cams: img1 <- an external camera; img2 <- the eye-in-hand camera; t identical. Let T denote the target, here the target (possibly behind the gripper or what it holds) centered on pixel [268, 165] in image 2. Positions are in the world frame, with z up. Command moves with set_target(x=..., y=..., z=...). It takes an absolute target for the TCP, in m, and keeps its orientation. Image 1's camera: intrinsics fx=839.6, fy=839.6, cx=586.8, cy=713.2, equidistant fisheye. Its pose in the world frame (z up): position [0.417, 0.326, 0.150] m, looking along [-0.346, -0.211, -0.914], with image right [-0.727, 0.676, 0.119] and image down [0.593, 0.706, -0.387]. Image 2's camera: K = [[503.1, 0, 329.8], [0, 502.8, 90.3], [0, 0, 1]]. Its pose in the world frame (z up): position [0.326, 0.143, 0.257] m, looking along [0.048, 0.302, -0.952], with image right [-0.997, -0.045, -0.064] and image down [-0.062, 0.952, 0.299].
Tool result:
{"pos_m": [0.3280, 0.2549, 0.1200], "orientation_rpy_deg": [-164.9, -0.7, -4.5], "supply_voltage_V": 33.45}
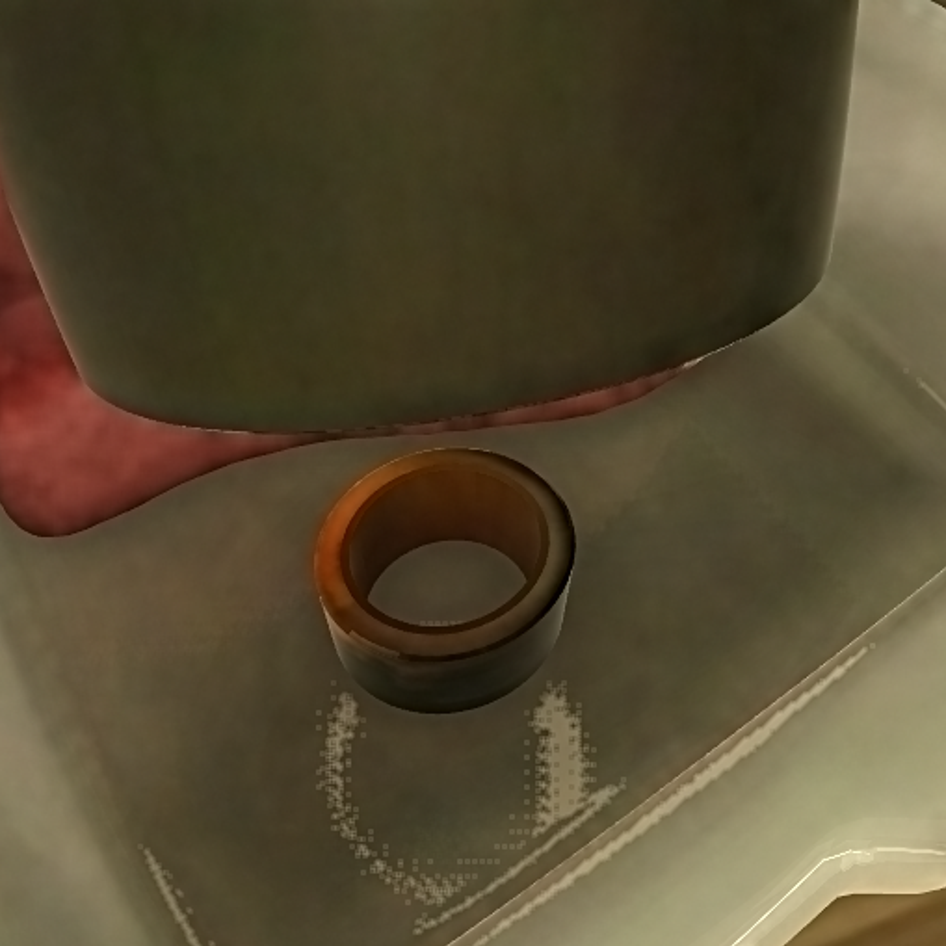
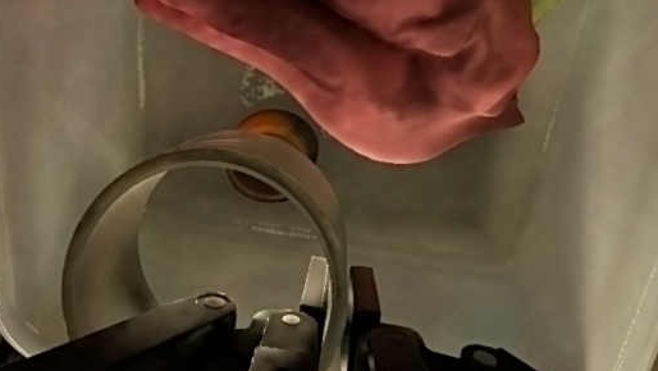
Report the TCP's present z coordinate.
0.1200
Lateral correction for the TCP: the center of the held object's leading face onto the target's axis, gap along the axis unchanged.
set_target(x=0.3277, y=0.2547, z=0.1200)
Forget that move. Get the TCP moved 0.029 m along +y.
set_target(x=0.3280, y=0.2839, z=0.1200)
